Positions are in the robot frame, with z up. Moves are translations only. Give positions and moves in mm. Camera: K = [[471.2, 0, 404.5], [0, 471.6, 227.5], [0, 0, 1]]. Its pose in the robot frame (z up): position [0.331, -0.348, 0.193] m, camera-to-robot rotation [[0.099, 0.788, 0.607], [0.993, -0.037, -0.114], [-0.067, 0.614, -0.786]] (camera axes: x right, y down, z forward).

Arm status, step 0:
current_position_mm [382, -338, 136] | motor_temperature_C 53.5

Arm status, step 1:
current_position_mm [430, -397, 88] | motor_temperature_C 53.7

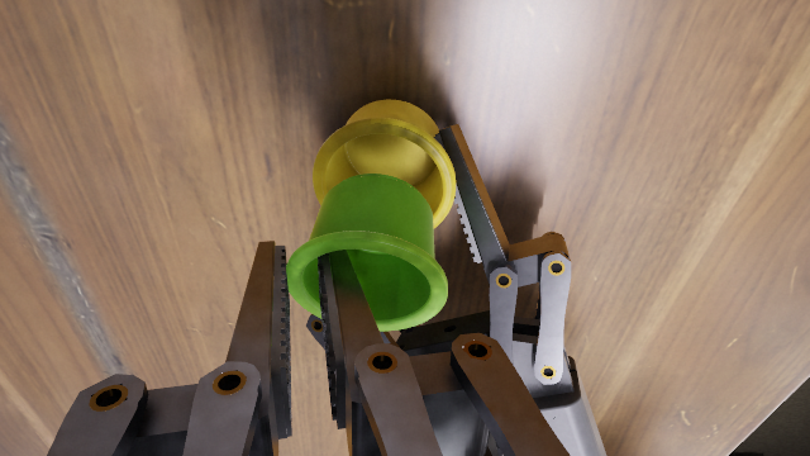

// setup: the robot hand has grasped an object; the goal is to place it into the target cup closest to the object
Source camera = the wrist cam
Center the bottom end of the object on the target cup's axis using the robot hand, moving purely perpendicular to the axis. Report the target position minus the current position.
[0, 0, 0]
